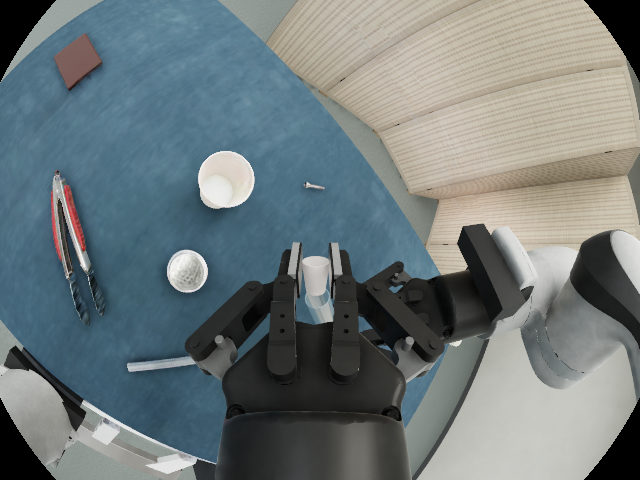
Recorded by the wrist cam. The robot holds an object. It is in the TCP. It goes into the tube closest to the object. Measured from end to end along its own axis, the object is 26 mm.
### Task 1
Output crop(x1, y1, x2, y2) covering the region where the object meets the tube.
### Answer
crop(260, 230, 360, 330)
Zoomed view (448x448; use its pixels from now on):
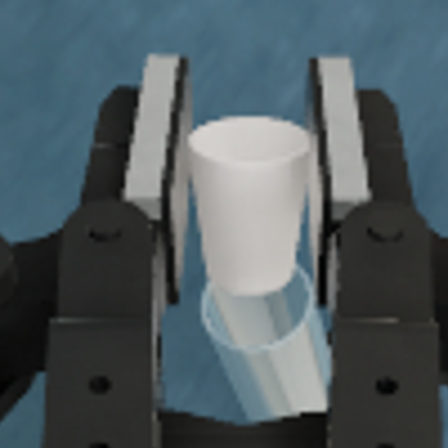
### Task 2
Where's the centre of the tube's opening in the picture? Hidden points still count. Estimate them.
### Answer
(256, 299)
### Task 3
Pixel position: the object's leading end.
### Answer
(249, 274)
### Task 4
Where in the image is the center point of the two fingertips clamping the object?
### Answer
(248, 126)
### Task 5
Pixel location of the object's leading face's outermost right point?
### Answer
(292, 271)
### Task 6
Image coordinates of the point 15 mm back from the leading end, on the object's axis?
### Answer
(250, 198)
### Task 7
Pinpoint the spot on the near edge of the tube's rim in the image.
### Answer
(271, 341)
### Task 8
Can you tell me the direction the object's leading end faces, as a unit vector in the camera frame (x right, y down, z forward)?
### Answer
[-0.01, 0.95, 0.30]
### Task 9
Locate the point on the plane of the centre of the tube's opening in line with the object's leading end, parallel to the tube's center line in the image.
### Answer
(258, 299)
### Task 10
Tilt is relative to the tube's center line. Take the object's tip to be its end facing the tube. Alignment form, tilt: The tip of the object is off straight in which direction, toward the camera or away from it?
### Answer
The tip is off straight by 26° toward the camera.
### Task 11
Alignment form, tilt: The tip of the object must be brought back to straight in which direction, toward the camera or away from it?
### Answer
The tip must be brought back 26° away from the camera.
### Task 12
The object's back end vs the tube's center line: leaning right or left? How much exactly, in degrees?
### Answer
17° right
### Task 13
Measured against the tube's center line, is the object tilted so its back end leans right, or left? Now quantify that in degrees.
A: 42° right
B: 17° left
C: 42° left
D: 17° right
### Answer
D
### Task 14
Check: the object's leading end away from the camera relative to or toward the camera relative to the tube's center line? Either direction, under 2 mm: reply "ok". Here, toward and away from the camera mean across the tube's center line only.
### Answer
ok
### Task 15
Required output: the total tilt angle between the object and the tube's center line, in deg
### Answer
31
